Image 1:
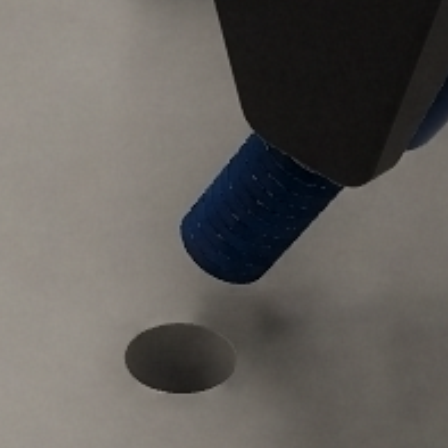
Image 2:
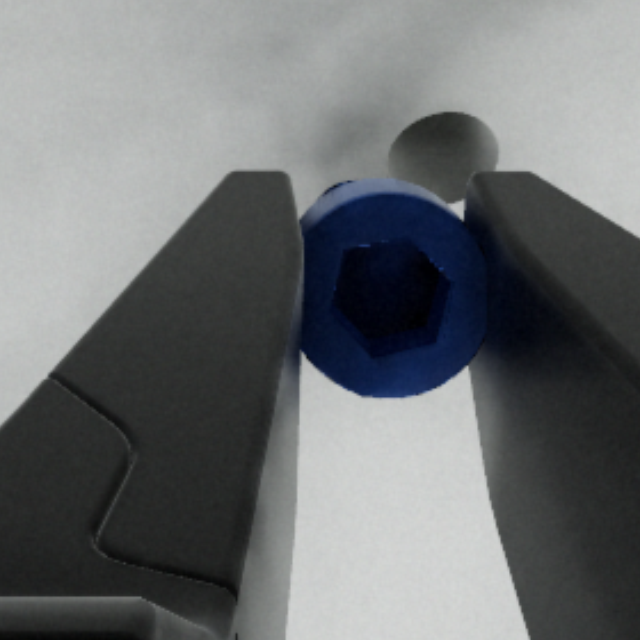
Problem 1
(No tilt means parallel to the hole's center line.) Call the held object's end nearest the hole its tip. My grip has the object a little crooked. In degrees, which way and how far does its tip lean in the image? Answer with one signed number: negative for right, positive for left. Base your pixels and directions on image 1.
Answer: 27.7°
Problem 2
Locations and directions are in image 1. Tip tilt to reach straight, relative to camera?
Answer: 13.5° toward the camera.
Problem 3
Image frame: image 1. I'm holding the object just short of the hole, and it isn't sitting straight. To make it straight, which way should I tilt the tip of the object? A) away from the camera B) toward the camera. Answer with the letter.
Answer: B
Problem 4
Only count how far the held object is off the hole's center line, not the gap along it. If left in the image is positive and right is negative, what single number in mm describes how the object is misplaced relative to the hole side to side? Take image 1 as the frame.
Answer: -3.0 mm
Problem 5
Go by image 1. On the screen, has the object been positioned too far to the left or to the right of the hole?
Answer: It has been positioned too far to the right.
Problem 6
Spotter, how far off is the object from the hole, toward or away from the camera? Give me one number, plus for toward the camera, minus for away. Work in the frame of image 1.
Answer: -7.7 mm
